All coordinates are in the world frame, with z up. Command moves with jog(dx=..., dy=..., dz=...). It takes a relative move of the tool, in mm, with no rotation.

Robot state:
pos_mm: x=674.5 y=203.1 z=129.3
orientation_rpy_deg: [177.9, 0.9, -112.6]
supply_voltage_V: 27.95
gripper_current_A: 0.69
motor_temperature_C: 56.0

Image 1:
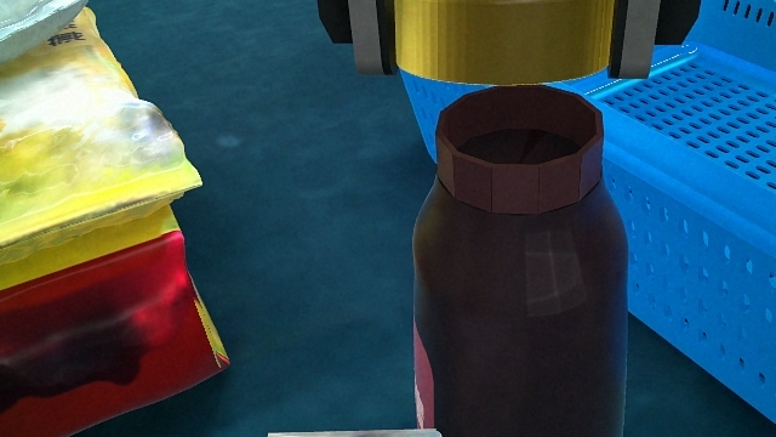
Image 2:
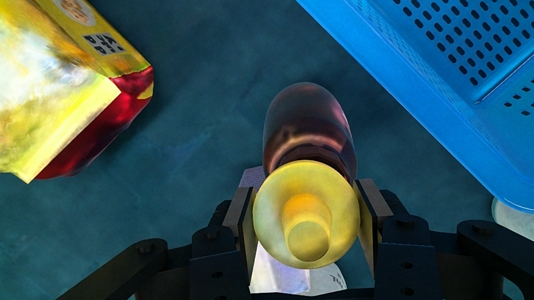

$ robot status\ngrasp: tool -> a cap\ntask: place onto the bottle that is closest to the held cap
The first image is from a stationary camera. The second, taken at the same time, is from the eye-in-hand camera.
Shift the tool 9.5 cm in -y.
jog(dx=0.0, dy=-95.0, dz=0.0)
